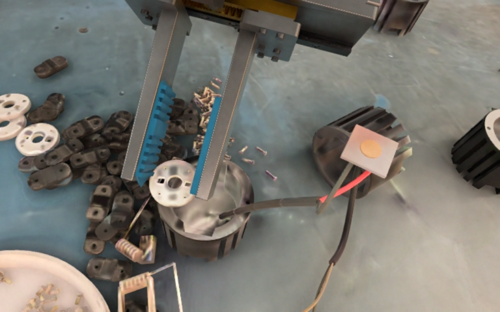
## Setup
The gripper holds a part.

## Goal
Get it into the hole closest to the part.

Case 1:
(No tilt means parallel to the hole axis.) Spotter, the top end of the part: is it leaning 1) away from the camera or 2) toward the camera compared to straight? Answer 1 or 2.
2
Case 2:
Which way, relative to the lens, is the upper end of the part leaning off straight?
Toward the lens
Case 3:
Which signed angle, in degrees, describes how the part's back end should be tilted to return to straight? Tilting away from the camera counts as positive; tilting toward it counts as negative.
+4.8°
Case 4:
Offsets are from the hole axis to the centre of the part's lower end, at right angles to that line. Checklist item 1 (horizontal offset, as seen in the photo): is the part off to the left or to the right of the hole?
Left
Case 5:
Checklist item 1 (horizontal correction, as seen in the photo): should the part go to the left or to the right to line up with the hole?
Right
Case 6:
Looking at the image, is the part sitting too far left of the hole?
Yes
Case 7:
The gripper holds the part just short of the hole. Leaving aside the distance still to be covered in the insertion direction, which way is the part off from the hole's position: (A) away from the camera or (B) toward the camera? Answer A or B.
A
